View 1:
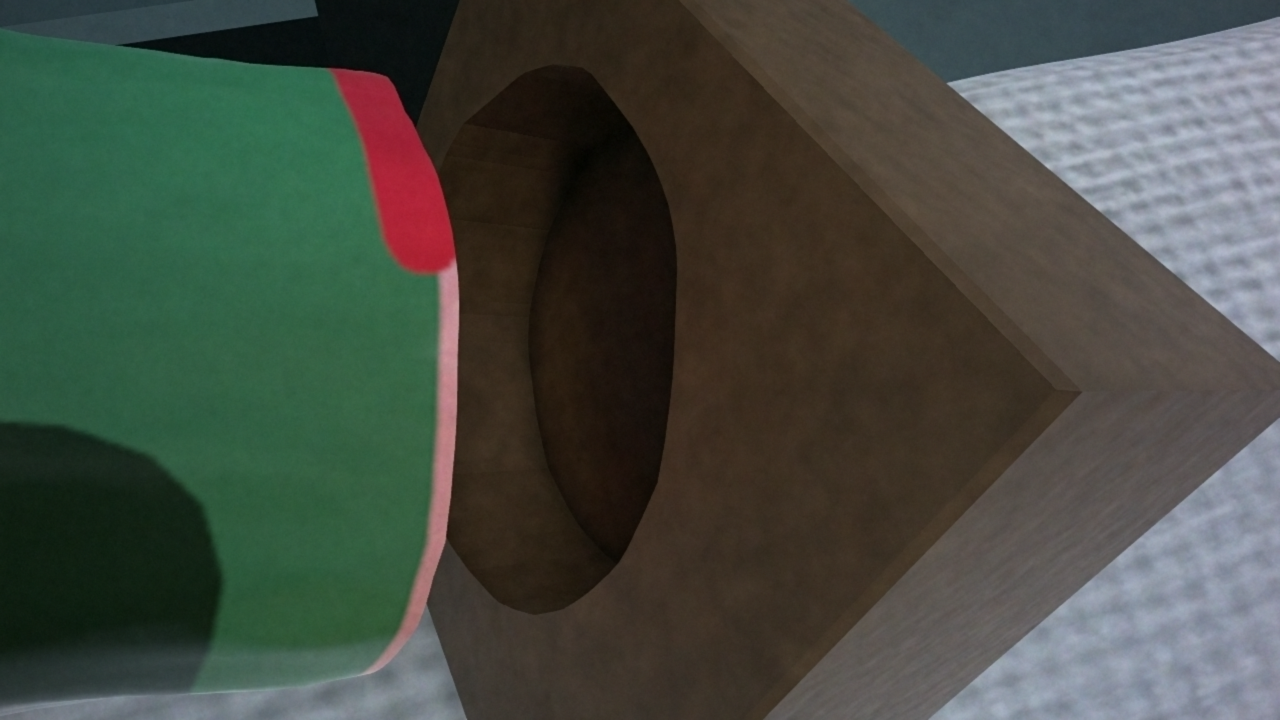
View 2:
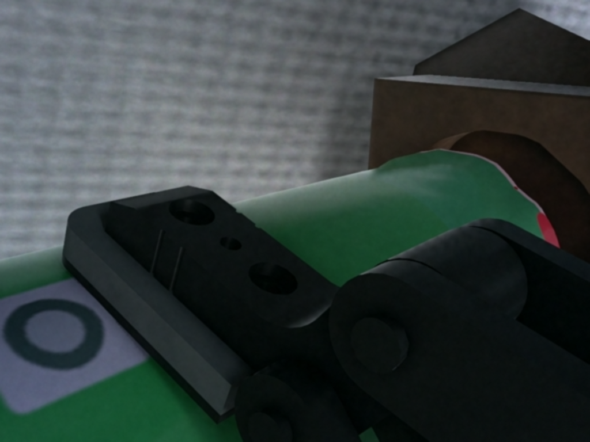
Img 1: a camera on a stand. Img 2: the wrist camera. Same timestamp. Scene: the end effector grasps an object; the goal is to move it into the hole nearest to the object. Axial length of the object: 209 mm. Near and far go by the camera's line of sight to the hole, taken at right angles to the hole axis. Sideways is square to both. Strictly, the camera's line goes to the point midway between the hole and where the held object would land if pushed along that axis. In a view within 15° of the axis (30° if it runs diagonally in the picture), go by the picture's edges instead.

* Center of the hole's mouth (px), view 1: (512, 338)
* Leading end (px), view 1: (347, 371)
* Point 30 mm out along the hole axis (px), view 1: (292, 331)
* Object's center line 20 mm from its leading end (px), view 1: (170, 372)
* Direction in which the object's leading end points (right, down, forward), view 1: [0.81, 0.00, 0.59]
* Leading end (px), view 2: (447, 258)
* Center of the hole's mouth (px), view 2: (487, 236)
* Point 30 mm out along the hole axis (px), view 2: (450, 258)
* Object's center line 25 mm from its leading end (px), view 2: (409, 278)
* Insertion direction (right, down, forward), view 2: [0.62, -0.21, 0.76]
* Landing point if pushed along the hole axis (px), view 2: (475, 242)
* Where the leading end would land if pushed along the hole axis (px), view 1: (509, 372)
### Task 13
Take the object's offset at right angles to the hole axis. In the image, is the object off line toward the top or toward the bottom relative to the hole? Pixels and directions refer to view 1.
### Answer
Toward the bottom
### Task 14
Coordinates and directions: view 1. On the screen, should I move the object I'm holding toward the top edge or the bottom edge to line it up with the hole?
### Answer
top
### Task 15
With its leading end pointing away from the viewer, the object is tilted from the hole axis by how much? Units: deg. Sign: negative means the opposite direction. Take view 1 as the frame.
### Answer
-1
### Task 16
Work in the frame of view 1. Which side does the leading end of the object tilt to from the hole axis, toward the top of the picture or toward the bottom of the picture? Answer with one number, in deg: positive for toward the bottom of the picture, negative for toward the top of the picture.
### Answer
-1
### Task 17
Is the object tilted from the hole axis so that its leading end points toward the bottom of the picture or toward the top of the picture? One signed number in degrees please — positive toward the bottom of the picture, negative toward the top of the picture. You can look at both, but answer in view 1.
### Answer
-1
